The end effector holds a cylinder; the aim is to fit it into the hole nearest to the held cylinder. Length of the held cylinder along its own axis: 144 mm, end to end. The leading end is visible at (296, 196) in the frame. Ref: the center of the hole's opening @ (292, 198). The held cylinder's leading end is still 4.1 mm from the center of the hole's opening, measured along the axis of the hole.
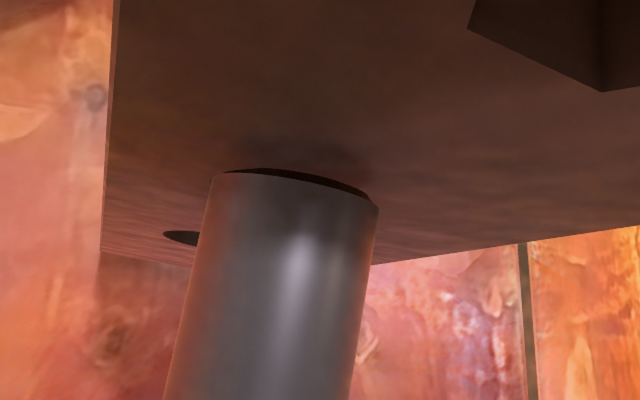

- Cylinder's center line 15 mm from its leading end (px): (274, 309)
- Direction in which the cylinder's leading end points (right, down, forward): [0.18, -0.97, 0.17]
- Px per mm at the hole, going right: 5.9
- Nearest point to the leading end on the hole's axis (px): (289, 222)
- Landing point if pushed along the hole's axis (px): (300, 168)
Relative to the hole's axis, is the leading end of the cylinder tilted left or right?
Right
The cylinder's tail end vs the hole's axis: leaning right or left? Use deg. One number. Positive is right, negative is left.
-2
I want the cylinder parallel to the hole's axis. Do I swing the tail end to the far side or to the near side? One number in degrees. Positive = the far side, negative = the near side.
-6
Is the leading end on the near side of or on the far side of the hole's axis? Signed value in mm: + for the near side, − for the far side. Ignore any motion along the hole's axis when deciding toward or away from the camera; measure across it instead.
16
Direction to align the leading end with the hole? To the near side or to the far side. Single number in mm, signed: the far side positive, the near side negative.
16
